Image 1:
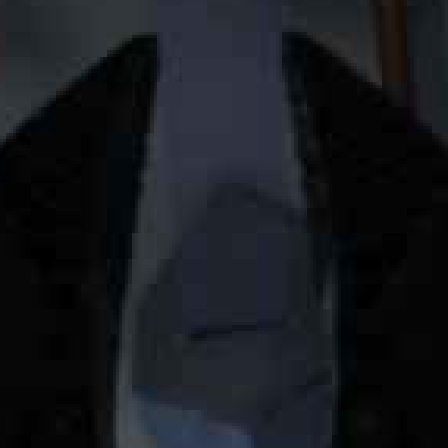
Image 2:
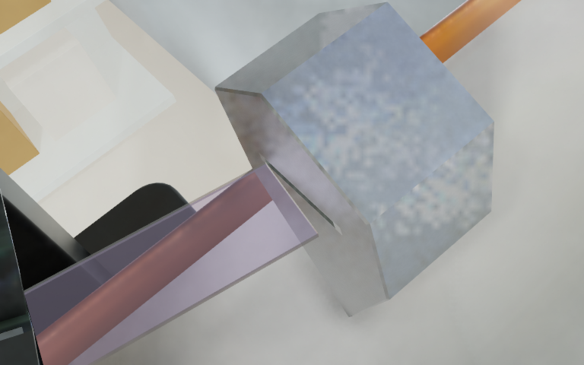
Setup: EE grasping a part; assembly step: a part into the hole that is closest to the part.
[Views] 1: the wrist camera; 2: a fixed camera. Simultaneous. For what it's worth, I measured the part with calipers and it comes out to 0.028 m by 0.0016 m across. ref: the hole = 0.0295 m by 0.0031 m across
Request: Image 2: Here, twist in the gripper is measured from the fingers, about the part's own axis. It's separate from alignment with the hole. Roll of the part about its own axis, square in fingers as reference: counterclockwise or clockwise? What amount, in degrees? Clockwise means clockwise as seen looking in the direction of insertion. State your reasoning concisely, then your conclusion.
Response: Across its leading end, its midline runs from [265, 163] to [318, 234]
Square in the fingers, that would run from [265, 162] to [318, 236]
So it's rolled about 3° counterclockwise
=> counterclockwise, 3 degrees
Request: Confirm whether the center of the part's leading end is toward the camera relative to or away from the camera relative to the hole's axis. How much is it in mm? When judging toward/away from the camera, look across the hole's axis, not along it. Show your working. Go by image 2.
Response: Image 2: leading end at [290, 197], hole at [298, 191]
Image 1: leading end at [233, 323], hole at [236, 328]
Let g be the gap along the axis, d the offset away from image 2's camera, and s the offset downward in image 2
s ≈ 0.1 mm
In image 2 it looks 2.4 mm out along the axis: 0.98 g + 0.21 d = 2.4
In image 1 it looks -0.4 mm across the axis (right is positive): 0.68 d - 0.74 s = -0.4
Solving: g = 2.6 mm, d = -0.5 mm
=> toward, 0.5 mm
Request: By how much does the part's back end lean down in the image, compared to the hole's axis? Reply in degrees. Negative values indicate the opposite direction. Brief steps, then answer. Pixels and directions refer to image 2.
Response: Leading end at [290, 197]
50 mm back along its center line: [111, 296]
If it were straight, that would be at [129, 323]
The difference has a component of 32.7 px up in the image
At about 4.17 px/mm, that's 32.7 / 4.17 = 7.8 mm
Its back end leans asin(7.8 / 50) = 9° that way, so its leading end points down in the image
=> -9
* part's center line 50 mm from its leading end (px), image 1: [227, 184]
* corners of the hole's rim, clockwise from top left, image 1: [186, 333], [286, 316], [288, 323], [186, 340]
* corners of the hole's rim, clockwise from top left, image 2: [264, 157], [332, 221], [335, 228], [267, 164]
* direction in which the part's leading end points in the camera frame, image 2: [0.86, -0.47, 0.19]
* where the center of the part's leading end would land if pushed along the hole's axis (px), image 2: [298, 191]
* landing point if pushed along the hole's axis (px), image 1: [235, 330]
